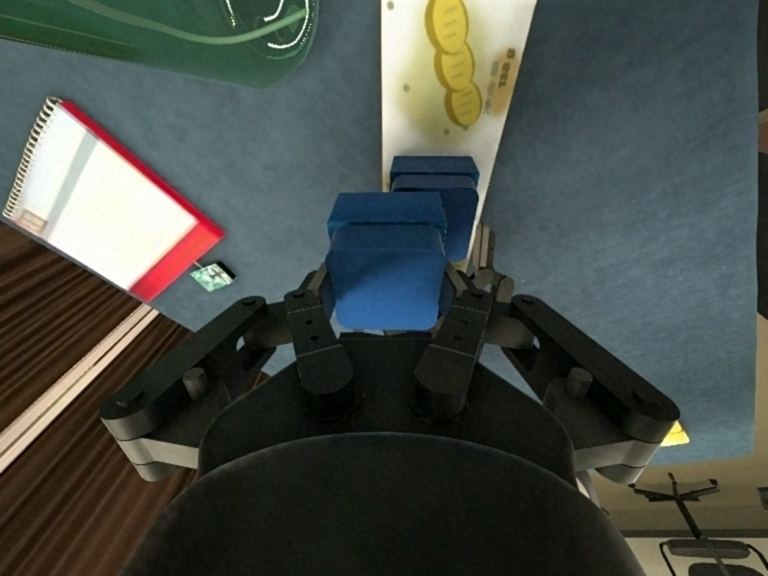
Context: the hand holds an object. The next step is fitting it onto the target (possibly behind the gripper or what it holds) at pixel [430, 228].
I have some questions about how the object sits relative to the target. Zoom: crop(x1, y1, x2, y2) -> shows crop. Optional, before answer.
crop(240, 140, 540, 440)
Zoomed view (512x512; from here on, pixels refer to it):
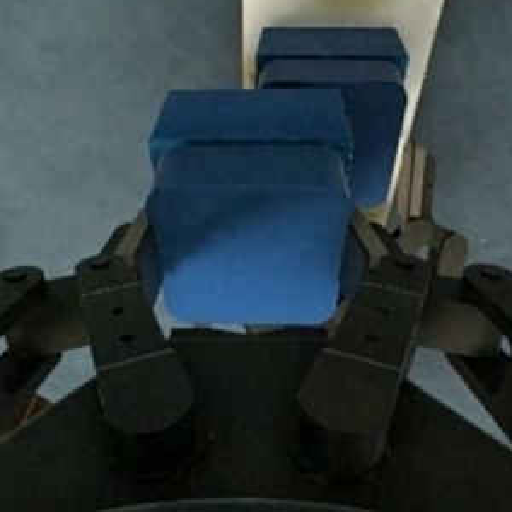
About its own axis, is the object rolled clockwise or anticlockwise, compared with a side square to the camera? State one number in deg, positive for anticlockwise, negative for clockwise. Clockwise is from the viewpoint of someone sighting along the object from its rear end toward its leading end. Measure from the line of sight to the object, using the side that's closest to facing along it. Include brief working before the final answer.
Across its leading end, its midline runs from (177, 164) to (331, 164)
Square to the camera, that would run from (176, 161) to (331, 168)
So it's rolled about 3° anticlockwise
So: +3
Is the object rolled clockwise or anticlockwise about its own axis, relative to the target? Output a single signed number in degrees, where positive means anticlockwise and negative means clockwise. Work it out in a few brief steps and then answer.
Across its leading end, its midline runs from (177, 164) to (331, 164)
Matched to the target, that would run from (177, 165) to (331, 164)
So it's rolled about 0°
So: 0
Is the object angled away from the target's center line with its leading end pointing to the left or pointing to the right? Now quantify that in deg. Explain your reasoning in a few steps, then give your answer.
Leading end at (253, 164)
50 mm back along its center line: (250, 244)
If it were straight, that would be at (240, 243)
The difference has a component of 9.8 px to the right
At about 3.0 px/mm, that's 9.8 / 3.0 = 3.3 mm
Its rear end leans asin(3.3 / 50) = 4° that way, so its leading end points to the left
So: Left, 4°
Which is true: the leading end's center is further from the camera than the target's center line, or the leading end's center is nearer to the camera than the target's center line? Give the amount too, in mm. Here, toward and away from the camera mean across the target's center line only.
Further, 2.0 mm
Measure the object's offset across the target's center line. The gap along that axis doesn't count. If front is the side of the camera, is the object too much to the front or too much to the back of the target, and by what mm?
Too much to the back, 2.0 mm.
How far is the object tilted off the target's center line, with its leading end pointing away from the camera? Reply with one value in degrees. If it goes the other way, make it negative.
-1
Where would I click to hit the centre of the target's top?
(325, 150)
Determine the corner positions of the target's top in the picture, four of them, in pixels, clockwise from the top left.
(254, 79), (413, 81), (385, 210), (256, 205)
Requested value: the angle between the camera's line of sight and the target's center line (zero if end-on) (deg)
29°
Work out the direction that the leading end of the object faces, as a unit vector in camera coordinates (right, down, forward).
[0.04, -0.67, 0.74]
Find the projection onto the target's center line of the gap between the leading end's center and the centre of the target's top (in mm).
10.8 mm
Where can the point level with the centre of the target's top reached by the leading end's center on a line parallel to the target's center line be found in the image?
(256, 151)
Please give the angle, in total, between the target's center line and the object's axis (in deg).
4°
